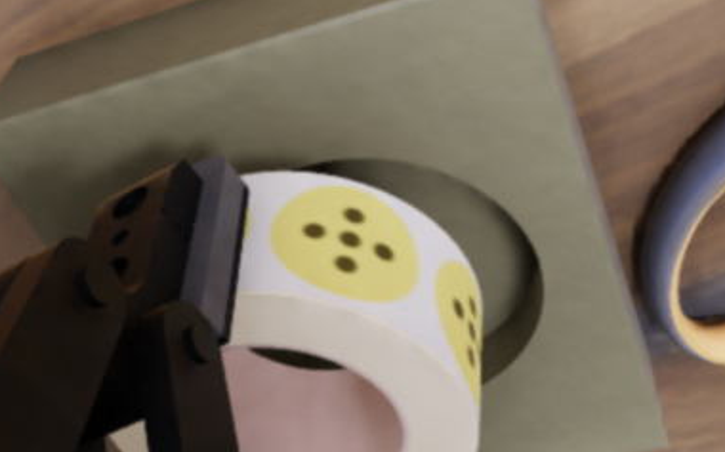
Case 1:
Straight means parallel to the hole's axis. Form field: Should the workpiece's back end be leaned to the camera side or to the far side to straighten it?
The back end should be leaned 4° to the camera side.
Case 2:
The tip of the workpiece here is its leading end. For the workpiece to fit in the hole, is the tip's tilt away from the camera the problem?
No
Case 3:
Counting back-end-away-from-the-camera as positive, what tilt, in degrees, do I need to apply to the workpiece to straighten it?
-4 degrees
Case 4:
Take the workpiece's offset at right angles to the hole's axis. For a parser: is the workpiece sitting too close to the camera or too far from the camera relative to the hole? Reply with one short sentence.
It is too close to the camera.
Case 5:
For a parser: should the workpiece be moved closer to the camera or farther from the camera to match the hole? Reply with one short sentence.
It should be moved farther from the camera.
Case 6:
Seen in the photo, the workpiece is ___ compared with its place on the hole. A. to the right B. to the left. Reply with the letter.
B
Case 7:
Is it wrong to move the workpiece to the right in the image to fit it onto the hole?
No
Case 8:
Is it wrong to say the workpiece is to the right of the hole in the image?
Yes
